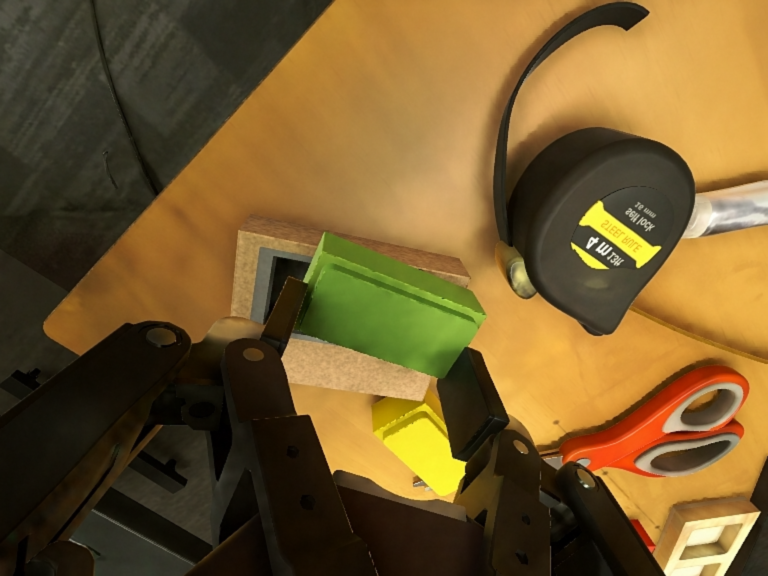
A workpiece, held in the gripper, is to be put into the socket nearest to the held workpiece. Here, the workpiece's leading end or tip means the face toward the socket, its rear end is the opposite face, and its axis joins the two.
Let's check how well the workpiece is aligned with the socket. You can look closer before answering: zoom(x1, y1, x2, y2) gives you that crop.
zoom(150, 106, 620, 576)
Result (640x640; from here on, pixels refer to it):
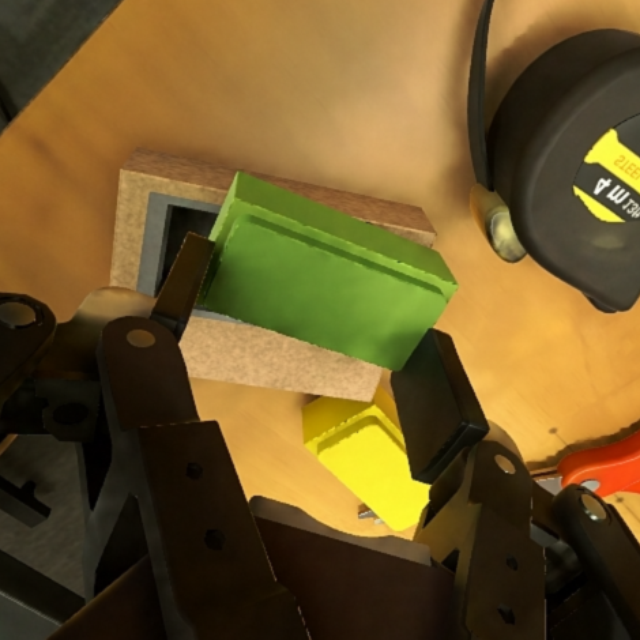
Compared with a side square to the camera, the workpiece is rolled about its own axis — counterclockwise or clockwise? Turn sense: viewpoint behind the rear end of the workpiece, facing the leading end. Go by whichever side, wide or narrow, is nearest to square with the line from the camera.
clockwise
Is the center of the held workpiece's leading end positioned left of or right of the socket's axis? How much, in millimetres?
right, 15 mm
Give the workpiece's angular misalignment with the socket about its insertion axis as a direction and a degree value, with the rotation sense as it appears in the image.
clockwise 11 deg
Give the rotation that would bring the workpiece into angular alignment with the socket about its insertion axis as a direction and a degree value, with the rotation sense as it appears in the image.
anticlockwise 11 deg
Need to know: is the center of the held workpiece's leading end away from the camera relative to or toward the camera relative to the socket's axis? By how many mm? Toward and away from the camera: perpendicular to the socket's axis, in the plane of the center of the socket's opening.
toward, 6 mm
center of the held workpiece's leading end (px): x=319, y=258
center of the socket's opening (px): x=270, y=275
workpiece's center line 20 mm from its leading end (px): x=325, y=294
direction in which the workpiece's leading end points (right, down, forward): [-0.08, -0.46, 0.89]
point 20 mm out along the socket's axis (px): x=270, y=313
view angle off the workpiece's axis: 29 degrees
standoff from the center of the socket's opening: 3 mm
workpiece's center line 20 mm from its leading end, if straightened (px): x=325, y=295
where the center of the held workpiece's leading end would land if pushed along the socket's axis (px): x=319, y=253
